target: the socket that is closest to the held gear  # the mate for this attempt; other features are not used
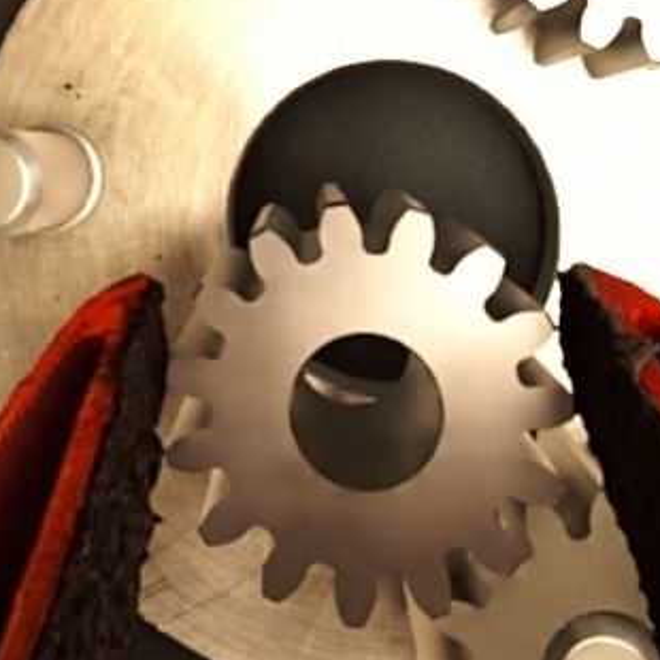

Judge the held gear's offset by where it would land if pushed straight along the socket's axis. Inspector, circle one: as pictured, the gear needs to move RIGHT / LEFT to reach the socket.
Right

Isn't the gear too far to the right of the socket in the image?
No

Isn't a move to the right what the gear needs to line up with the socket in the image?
Yes

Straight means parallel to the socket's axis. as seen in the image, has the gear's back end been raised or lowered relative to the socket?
it's been lowered.

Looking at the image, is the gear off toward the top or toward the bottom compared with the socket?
It's off toward the bottom of the image.

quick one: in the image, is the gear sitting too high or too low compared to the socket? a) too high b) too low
b

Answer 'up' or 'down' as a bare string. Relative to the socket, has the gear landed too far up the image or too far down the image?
down
